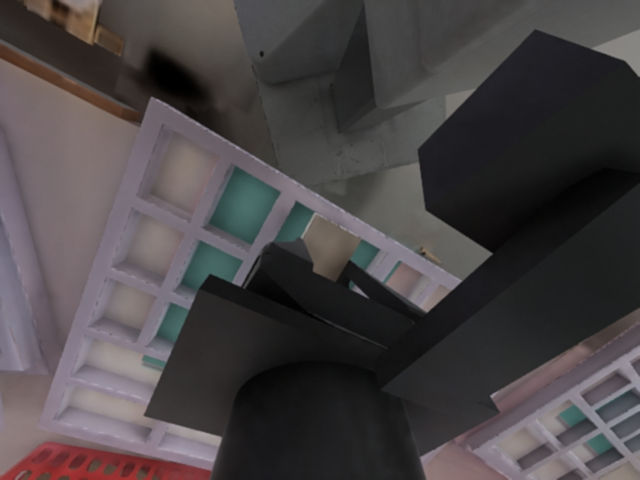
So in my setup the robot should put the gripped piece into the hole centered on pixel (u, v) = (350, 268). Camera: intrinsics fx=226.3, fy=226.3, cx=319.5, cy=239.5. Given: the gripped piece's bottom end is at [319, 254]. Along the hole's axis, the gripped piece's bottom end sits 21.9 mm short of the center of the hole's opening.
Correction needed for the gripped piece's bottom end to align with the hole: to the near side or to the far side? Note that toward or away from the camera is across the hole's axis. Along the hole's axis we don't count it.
Far side

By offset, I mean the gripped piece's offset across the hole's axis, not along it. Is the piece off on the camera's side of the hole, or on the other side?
the camera's side
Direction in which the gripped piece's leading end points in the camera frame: [-0.14, -0.24, 0.96]
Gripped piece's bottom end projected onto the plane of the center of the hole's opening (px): [317, 244]
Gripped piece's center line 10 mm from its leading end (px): [321, 259]
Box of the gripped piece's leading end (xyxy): [280, 211, 358, 293]

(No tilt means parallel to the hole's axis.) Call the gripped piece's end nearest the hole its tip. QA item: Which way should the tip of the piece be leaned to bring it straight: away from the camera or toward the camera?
The tip should be leaned 3° toward the camera.

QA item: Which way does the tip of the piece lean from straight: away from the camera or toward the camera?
The tip leans 3° away from the camera.

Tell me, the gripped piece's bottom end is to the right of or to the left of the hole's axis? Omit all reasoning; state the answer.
Left

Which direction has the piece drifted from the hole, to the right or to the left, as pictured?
It has drifted to the left.
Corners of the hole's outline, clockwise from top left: [348, 230], [387, 253], [351, 302], [314, 283]

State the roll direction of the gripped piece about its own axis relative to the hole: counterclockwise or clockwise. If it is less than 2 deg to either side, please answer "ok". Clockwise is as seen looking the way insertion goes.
ok
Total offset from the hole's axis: 37.0 mm
